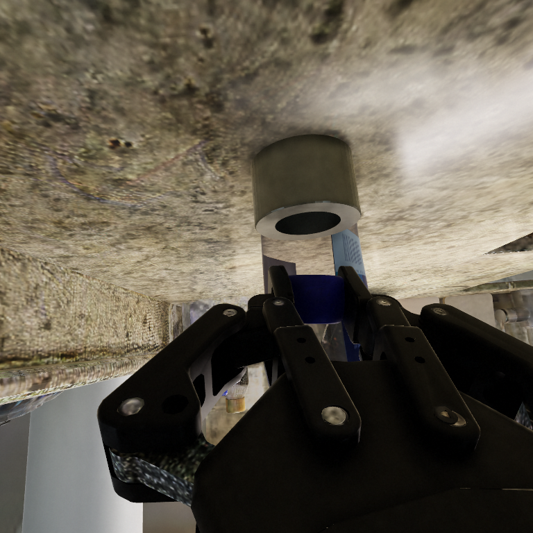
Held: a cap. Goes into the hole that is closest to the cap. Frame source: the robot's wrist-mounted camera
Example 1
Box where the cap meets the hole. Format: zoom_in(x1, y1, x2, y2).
zoom_in(200, 150, 390, 340)
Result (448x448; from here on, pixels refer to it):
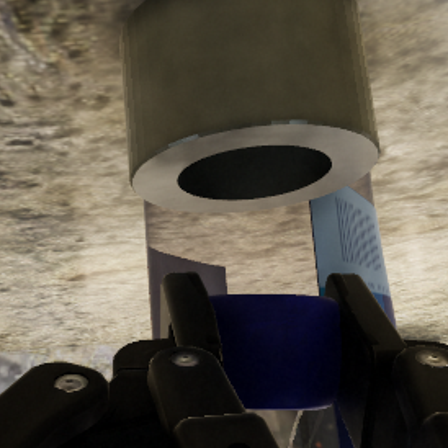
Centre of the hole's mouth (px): (253, 175)
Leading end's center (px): (265, 297)
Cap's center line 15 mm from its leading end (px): (264, 369)
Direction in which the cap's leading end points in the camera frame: [0.03, -0.99, 0.10]
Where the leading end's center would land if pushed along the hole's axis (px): (253, 186)
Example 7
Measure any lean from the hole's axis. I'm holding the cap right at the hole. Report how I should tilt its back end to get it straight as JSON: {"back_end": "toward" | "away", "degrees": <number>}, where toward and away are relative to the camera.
{"back_end": "toward", "degrees": 6}
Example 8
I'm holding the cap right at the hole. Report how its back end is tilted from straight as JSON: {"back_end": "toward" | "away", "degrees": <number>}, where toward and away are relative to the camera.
{"back_end": "away", "degrees": 6}
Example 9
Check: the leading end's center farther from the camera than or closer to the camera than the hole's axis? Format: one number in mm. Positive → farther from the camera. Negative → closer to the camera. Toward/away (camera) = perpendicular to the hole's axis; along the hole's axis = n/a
7.3
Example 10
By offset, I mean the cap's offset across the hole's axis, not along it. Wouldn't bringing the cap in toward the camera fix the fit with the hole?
Yes
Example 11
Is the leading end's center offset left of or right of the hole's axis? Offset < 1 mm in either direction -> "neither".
neither
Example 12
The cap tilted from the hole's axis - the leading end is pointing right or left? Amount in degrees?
7 degrees right
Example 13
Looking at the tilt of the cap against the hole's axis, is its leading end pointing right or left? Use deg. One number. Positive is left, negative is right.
-7
